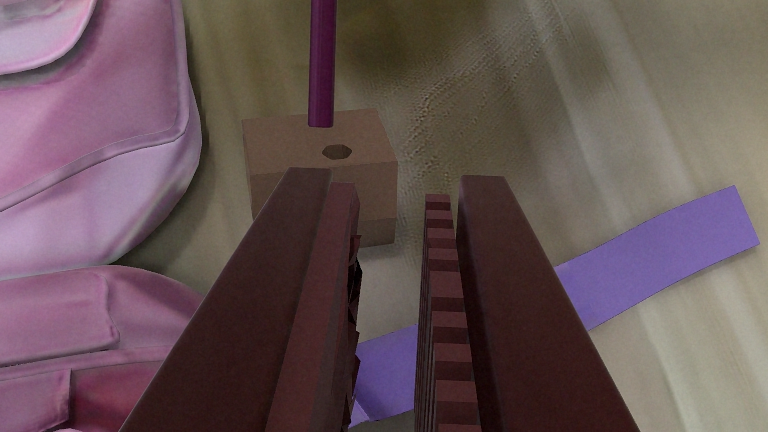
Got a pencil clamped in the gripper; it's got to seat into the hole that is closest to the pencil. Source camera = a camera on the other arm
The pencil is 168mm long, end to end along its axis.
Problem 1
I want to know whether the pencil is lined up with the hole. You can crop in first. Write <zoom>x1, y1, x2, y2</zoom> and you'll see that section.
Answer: <zoom>210, 10, 430, 230</zoom>
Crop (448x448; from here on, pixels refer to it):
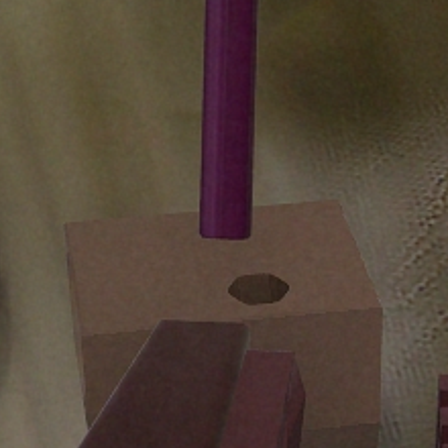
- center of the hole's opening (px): (258, 288)
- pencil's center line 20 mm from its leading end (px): (229, 108)
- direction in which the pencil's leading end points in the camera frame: [-0.04, 0.99, 0.16]
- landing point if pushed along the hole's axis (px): (227, 312)
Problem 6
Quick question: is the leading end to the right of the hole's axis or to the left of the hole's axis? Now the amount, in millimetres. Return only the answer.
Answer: left, 5.1 mm
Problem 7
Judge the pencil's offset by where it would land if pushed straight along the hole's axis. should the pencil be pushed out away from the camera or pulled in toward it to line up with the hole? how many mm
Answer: pushed out away from the camera, 7.1 mm
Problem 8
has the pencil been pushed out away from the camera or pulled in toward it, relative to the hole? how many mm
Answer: pulled in toward the camera, 7.1 mm
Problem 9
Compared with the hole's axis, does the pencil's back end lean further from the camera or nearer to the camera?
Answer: further
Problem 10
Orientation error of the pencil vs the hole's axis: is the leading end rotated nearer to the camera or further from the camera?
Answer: nearer
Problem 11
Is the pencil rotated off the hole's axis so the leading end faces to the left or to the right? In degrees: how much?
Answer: left, 3.2 degrees
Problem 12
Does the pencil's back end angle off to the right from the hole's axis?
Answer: yes
